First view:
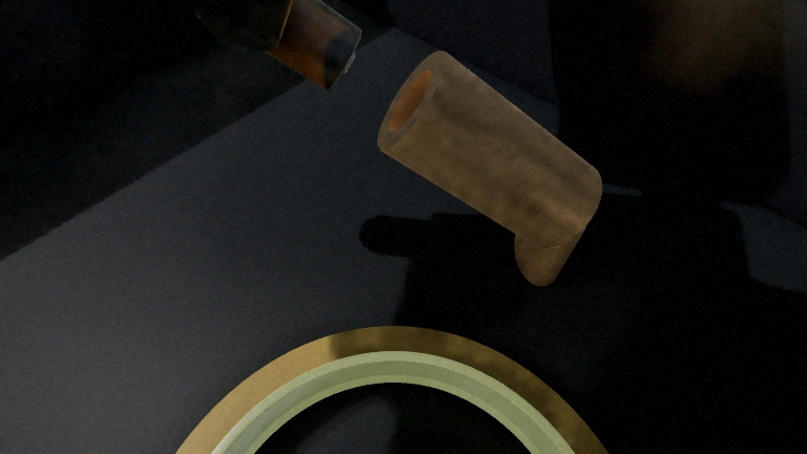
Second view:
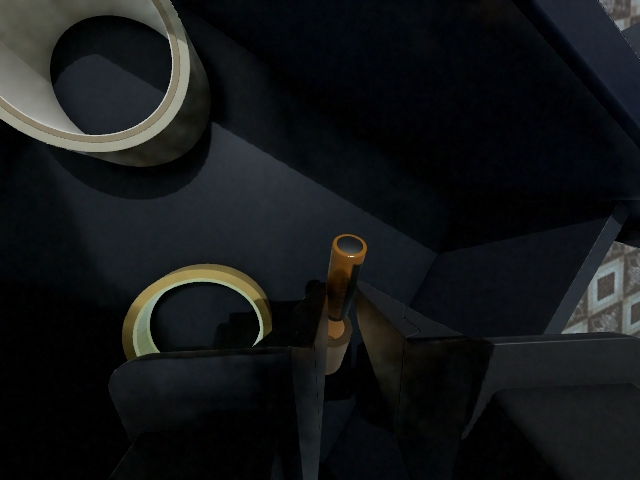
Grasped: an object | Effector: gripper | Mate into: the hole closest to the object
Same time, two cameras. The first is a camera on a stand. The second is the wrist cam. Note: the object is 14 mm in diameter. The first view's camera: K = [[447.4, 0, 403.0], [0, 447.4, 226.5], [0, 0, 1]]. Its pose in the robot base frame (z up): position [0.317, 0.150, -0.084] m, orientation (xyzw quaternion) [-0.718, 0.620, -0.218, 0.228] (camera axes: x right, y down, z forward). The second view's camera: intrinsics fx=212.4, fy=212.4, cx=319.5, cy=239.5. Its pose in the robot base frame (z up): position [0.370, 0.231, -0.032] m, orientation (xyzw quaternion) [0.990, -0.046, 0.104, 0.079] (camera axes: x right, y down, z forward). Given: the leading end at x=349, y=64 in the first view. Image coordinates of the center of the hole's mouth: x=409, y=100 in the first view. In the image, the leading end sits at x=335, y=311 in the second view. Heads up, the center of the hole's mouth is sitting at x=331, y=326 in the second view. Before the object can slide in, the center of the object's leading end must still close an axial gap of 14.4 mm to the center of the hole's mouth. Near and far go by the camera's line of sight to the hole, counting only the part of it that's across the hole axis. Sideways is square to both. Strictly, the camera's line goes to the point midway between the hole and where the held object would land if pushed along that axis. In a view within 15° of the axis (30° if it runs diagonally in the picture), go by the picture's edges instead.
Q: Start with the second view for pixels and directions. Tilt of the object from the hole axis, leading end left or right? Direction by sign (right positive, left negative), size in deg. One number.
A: -0.3
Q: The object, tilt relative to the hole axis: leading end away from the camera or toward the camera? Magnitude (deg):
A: 2.3° toward
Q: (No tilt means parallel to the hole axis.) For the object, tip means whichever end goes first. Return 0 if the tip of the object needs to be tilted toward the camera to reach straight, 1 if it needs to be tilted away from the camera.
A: 1
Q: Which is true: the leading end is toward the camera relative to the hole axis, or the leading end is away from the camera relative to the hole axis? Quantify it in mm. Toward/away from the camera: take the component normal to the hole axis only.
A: 1.8 mm away
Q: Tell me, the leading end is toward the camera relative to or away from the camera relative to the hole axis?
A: away
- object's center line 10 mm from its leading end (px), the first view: x=306, y=35
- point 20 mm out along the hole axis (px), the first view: x=329, y=45
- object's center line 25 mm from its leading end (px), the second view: x=341, y=283
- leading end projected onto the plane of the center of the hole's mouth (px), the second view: x=332, y=323
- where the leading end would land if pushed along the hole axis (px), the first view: x=405, y=102
